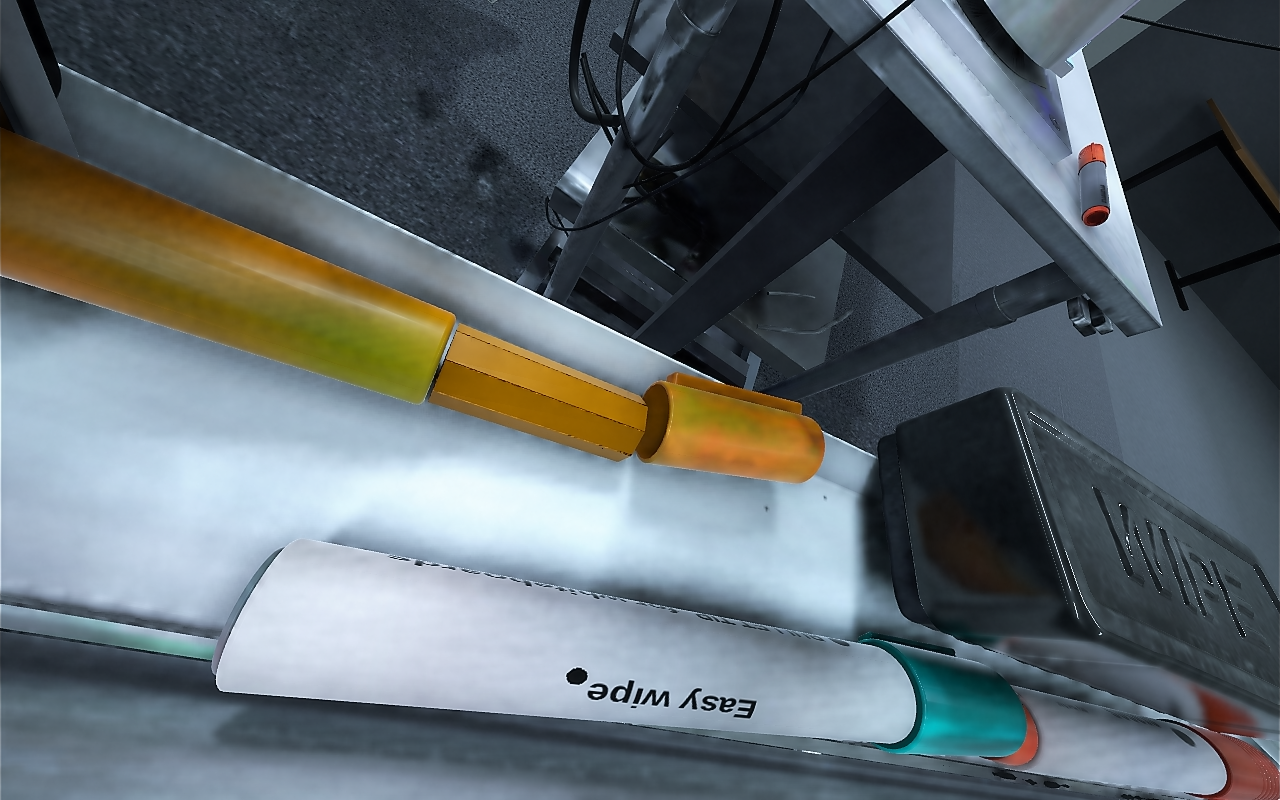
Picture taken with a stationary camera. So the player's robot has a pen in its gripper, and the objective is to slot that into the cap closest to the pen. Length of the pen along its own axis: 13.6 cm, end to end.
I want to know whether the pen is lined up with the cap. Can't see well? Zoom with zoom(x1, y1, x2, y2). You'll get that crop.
zoom(370, 200, 770, 600)
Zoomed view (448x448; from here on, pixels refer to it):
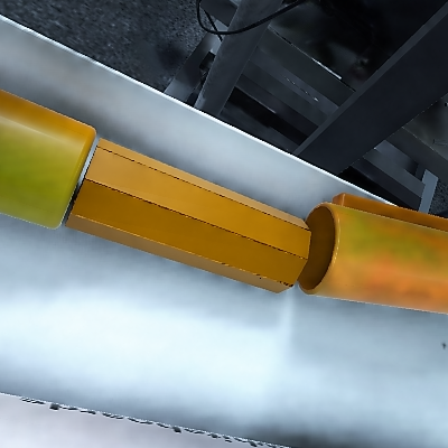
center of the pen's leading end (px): (289, 256)
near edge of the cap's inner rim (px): (333, 251)
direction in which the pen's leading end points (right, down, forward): [0.84, 0.33, 0.43]
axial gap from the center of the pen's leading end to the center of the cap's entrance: 2.7 mm
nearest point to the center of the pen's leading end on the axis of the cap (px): (300, 245)
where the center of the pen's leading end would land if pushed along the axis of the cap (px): (303, 258)
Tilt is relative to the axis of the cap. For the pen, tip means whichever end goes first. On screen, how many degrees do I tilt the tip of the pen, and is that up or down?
8°, up
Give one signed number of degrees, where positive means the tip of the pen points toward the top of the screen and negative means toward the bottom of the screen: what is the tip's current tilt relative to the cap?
-8
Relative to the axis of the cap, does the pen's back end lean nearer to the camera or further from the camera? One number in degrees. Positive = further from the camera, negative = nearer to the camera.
-4
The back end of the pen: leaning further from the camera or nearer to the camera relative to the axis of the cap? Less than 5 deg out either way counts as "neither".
neither
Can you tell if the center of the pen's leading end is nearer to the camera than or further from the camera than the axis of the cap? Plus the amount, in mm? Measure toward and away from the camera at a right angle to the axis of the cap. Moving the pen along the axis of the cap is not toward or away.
further, 3.6 mm
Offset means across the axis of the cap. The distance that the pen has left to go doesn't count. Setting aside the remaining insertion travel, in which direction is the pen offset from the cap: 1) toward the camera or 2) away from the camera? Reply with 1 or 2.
2
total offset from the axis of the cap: 4.3 mm
